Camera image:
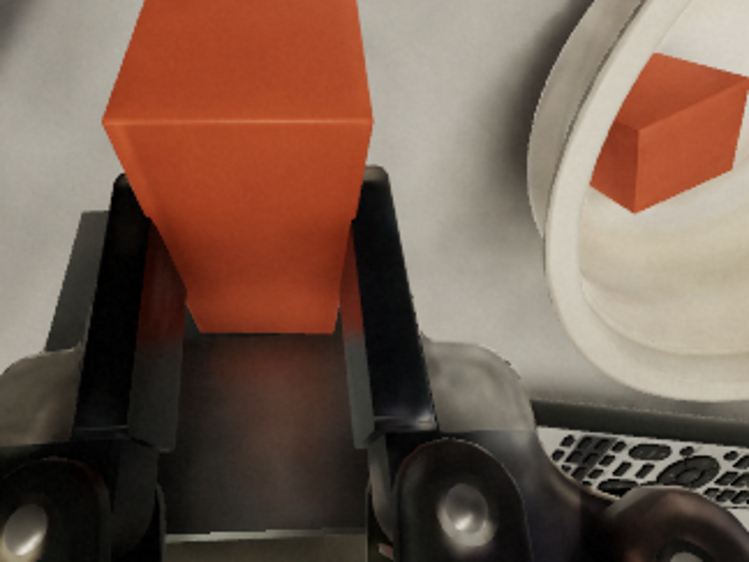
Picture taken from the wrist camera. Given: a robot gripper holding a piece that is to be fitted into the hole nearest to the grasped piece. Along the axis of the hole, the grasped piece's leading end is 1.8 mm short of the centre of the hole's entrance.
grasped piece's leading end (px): (268, 274)
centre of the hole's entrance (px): (214, 277)
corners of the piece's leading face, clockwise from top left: (213, 222), (329, 223), (334, 334), (198, 333)
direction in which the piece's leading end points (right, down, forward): [0.02, 0.56, 0.83]
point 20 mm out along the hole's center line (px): (200, 229)
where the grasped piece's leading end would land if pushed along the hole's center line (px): (269, 277)

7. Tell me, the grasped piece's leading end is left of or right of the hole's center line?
right

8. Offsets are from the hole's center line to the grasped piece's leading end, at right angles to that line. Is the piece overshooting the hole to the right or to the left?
right

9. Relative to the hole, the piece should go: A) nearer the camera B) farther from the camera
B

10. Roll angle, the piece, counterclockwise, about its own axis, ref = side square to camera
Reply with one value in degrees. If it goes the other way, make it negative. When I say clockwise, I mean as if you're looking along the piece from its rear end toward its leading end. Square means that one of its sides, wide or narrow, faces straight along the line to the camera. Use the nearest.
-7

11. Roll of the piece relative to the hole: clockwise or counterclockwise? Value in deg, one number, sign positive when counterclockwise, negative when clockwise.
-3
